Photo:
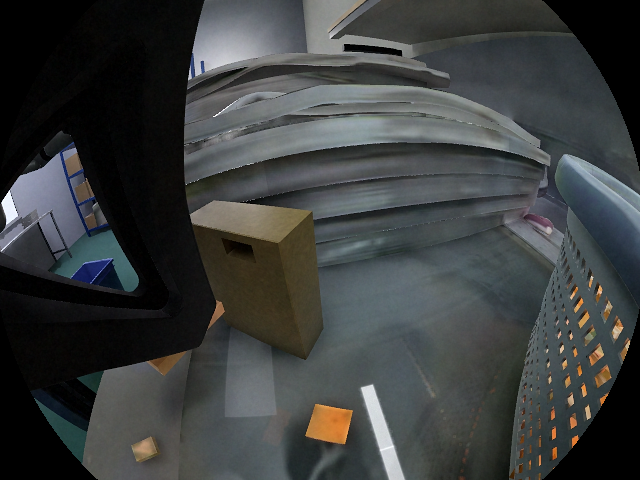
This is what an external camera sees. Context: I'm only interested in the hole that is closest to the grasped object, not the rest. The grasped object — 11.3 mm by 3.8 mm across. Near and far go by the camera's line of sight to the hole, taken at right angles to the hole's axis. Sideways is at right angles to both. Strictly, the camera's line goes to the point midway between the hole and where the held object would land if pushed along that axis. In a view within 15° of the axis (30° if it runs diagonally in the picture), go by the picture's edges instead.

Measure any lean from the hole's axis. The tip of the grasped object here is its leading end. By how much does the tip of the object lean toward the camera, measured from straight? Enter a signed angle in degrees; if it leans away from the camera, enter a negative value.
-10.6°
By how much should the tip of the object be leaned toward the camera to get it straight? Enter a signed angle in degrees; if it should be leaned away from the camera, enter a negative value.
10.6°
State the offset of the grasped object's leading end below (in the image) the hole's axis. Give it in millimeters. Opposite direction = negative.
6
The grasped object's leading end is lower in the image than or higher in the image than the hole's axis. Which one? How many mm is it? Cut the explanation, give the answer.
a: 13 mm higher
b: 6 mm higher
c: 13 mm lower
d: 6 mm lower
d
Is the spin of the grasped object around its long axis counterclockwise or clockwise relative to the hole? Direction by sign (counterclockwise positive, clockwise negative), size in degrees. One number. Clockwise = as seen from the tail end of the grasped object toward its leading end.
-0.2
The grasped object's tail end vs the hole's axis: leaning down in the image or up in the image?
Up
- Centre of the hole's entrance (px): (238, 250)
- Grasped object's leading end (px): (210, 302)
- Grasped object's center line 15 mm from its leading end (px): (179, 331)
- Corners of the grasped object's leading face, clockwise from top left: (196, 293), (221, 302), (224, 311), (200, 302)
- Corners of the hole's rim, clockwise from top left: (221, 237), (251, 245), (256, 263), (226, 254)
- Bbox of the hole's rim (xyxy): [221, 237, 256, 263]
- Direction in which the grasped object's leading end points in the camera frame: [0.31, -0.39, 0.87]
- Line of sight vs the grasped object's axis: 60.7°
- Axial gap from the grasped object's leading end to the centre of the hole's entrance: 20 mm
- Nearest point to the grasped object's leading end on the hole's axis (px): (198, 285)
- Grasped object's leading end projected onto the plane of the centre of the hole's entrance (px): (247, 266)
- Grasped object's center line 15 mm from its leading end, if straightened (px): (179, 334)
